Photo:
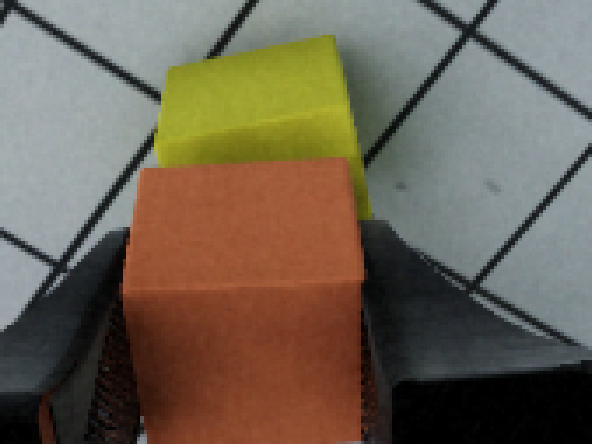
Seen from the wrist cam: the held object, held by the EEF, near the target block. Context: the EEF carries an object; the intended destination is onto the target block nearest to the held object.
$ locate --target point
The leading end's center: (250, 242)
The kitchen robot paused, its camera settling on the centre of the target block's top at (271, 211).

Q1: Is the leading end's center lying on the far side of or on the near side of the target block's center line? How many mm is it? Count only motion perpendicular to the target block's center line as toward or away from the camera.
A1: 3.5 mm to the far side
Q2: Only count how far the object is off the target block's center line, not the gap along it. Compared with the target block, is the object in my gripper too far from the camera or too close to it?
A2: It's too far from the camera.
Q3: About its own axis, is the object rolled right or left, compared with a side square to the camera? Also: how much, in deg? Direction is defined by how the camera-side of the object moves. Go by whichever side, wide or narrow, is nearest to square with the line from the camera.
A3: 4 deg left
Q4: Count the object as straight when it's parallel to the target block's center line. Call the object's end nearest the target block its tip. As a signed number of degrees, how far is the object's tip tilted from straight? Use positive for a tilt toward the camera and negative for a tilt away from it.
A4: +5°
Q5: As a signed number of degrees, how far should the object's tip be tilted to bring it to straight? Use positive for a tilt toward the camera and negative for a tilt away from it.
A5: -5°
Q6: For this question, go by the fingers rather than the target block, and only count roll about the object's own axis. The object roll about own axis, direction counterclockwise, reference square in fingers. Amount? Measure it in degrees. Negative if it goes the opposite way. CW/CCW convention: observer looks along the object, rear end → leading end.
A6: 0
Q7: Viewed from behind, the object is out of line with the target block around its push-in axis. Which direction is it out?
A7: Clockwise
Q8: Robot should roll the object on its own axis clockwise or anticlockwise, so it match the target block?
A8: anticlockwise
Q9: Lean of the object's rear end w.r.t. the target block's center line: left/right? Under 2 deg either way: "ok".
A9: ok
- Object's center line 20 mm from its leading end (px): (250, 317)
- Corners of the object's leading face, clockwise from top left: (138, 165), (348, 153), (352, 310), (160, 320)
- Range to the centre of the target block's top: 19.4 cm
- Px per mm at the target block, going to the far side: 5.0
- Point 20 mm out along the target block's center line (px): (275, 274)
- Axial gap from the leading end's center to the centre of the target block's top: 4.5 mm
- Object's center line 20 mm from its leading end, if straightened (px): (251, 308)
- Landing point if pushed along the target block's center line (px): (250, 229)
